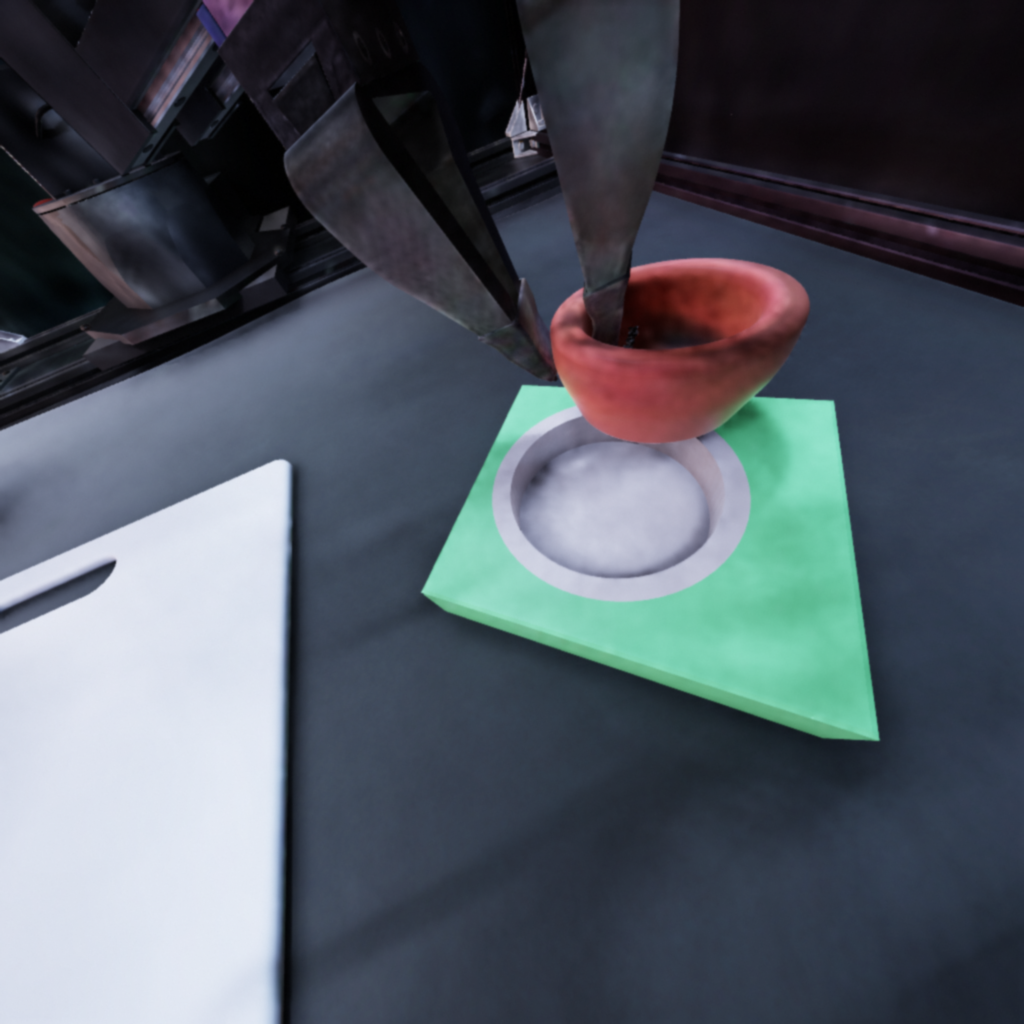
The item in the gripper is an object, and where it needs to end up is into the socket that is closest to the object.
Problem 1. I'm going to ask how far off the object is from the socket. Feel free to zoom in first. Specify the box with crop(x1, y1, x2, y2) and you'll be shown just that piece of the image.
crop(460, 220, 880, 640)
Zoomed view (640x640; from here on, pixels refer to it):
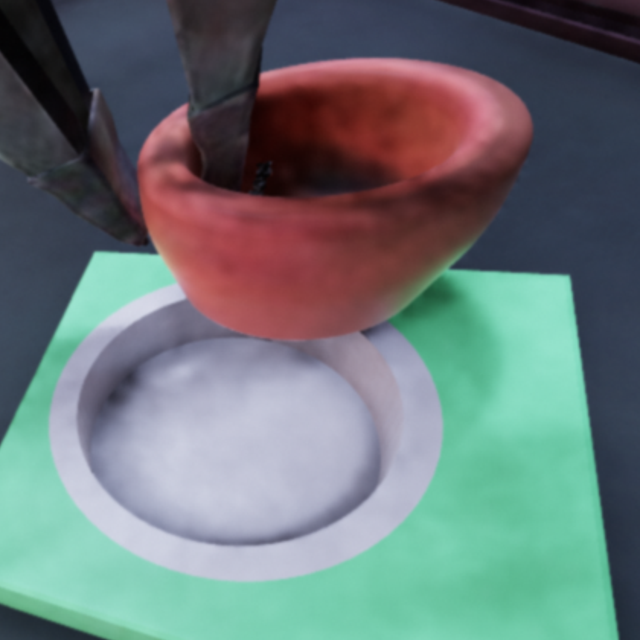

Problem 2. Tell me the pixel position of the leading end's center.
(294, 269)

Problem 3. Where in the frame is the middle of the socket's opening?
(227, 399)

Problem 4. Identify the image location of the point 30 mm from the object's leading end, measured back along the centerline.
(313, 135)

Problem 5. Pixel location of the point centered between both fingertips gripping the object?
(181, 224)

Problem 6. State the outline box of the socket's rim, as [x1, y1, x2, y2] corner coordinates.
[76, 291, 403, 546]

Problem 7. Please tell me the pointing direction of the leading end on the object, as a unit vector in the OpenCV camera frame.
[0.20, 0.61, 0.77]

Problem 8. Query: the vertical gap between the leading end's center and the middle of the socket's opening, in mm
10.0 mm

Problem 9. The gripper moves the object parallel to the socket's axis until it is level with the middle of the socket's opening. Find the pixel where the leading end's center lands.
(289, 300)

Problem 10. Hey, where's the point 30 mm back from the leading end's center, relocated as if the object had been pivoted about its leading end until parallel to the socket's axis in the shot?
(314, 143)

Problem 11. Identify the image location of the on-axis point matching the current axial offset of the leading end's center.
(228, 372)

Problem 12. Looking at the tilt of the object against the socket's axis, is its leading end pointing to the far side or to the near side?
Near side

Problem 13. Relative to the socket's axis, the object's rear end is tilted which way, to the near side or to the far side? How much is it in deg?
Far side, 6°

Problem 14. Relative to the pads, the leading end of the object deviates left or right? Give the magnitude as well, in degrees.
Left, 14°

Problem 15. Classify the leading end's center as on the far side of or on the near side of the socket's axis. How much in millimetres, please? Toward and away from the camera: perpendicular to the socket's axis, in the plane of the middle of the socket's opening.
Far side, 32.9 mm

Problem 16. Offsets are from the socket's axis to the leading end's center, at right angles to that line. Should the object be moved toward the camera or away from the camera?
toward the camera

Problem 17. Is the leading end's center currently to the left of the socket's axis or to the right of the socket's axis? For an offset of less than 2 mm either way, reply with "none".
Right

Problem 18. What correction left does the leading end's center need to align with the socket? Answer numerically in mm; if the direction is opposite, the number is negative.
11.7
